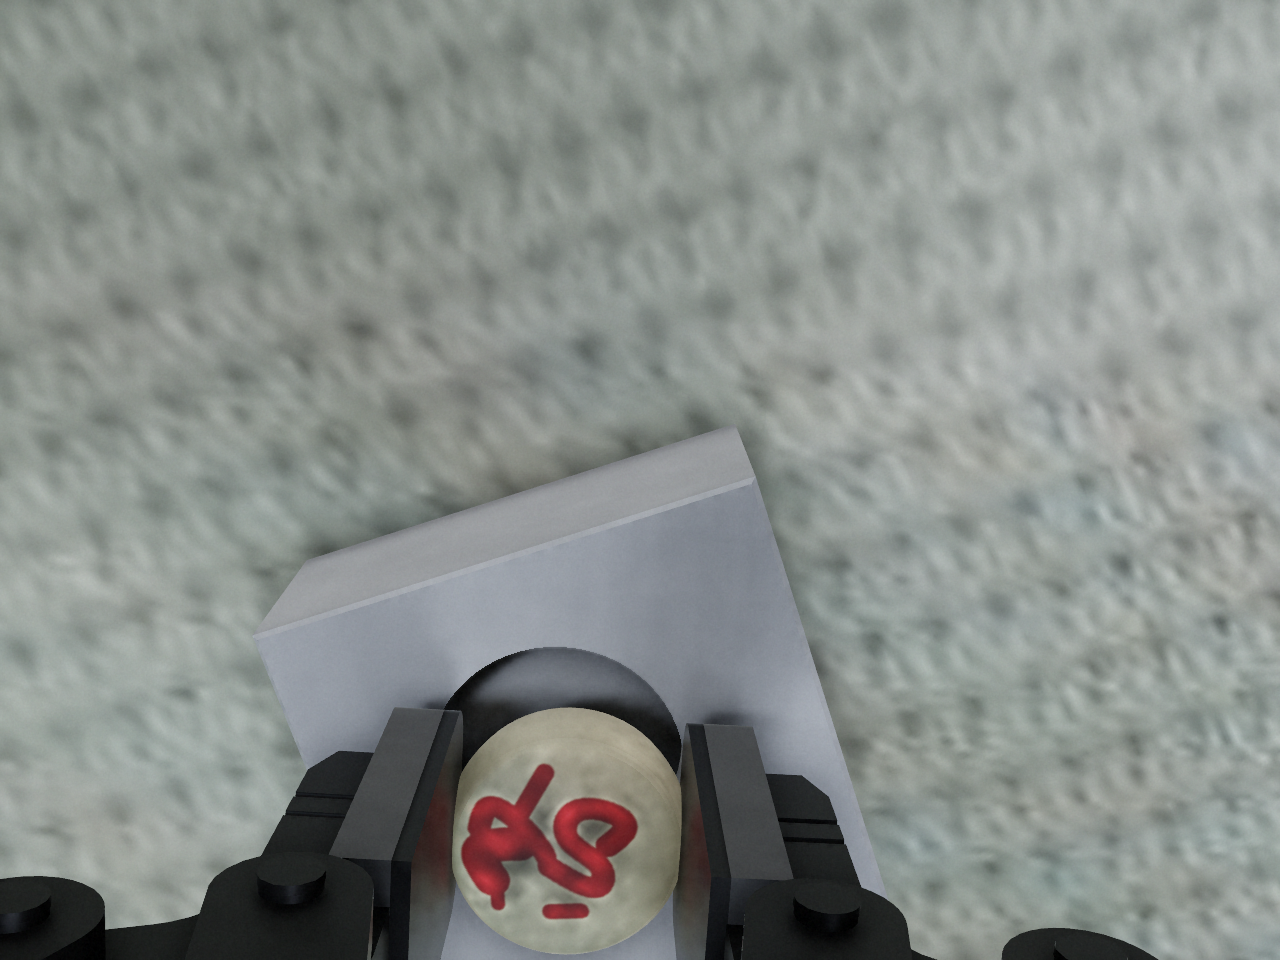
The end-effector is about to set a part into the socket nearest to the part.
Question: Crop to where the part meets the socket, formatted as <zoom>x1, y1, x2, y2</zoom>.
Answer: <zoom>280, 500, 740, 960</zoom>
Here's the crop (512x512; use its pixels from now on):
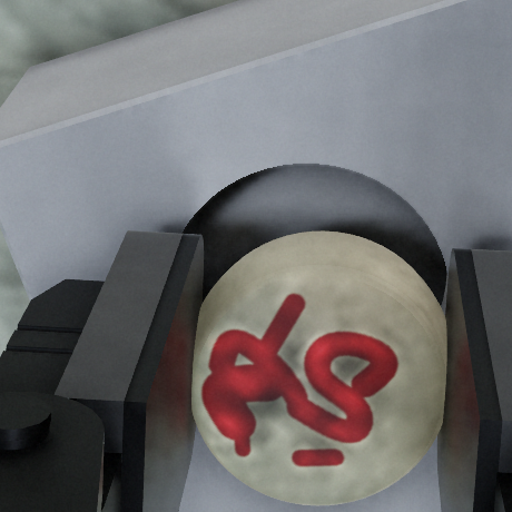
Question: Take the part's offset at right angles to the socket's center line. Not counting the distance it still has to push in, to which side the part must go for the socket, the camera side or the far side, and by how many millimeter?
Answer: To the camera side, 4 mm.
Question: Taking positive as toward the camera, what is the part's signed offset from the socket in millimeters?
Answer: -4 mm
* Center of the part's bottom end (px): x=322, y=341
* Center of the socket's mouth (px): x=307, y=298
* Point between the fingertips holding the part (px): x=320, y=370
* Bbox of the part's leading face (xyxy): [199, 226, 444, 453]
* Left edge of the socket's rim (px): x=165, y=286
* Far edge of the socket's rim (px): x=296, y=427
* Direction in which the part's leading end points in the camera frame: [-0.02, -0.22, 0.98]
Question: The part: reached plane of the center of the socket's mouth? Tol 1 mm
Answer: Yes
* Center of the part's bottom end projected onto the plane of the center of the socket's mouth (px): x=322, y=340
